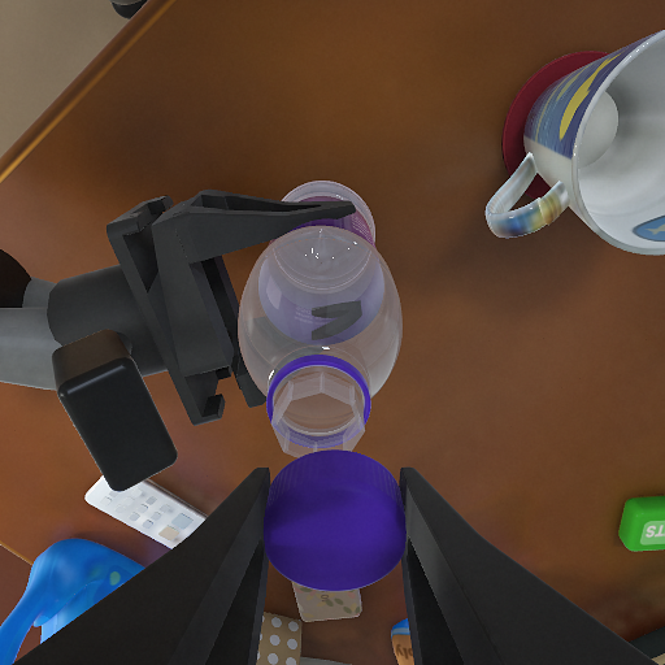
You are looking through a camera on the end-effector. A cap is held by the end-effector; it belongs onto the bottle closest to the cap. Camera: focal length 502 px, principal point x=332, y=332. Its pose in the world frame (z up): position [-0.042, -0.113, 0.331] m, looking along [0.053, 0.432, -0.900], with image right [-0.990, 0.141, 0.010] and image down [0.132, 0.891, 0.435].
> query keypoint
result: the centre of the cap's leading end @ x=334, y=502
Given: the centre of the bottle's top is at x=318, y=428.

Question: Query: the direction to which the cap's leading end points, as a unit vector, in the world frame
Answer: [-0.01, 0.02, -1.00]
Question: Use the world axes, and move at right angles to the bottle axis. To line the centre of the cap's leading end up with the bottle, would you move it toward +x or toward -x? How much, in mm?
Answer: +x, 3 mm
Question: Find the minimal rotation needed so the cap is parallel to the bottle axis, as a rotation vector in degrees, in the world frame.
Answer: [-1, 0, 0]
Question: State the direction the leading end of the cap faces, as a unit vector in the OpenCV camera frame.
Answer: [0.00, -0.42, 0.91]
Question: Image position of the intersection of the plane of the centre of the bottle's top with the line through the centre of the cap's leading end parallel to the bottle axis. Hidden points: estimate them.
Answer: x=333, y=436
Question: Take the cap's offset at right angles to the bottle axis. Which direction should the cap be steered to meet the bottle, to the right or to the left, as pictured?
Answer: It should be steered to the left.
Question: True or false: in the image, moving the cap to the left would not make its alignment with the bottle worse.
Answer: True
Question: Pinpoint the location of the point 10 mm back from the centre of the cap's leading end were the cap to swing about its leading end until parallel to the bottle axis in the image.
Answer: x=335, y=539
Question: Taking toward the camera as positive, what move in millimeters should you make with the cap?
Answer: 3 mm
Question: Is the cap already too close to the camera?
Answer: No
